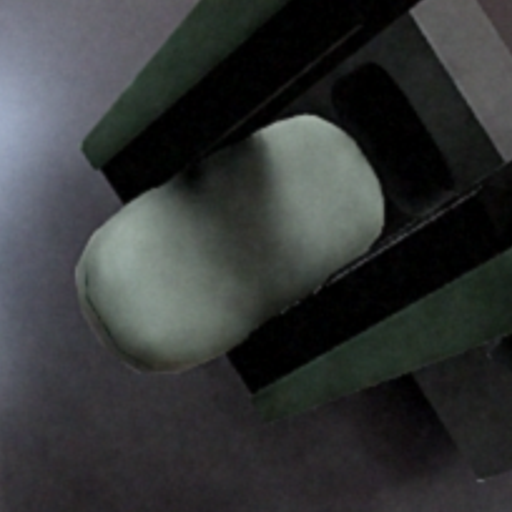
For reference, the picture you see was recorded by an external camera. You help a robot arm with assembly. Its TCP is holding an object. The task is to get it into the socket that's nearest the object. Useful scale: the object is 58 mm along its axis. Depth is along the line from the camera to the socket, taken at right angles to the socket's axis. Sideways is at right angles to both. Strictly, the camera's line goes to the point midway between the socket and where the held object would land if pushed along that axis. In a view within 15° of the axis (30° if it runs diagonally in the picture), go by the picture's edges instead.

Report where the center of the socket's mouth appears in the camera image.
x=391, y=139
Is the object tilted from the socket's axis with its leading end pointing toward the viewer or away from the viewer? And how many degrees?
6 degrees toward
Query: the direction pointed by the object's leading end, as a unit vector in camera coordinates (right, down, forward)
[0.67, -0.37, 0.64]
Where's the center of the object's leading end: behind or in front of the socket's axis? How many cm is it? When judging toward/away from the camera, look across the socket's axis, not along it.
0.52 cm behind
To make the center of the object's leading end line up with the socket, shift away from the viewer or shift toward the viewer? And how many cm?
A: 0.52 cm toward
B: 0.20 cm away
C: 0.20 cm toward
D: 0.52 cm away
A
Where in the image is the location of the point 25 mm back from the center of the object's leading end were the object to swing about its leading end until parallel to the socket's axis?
x=271, y=218
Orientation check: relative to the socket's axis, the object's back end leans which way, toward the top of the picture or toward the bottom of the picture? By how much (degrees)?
0 degrees
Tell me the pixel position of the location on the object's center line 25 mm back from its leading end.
x=261, y=224
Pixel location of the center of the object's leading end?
x=359, y=163
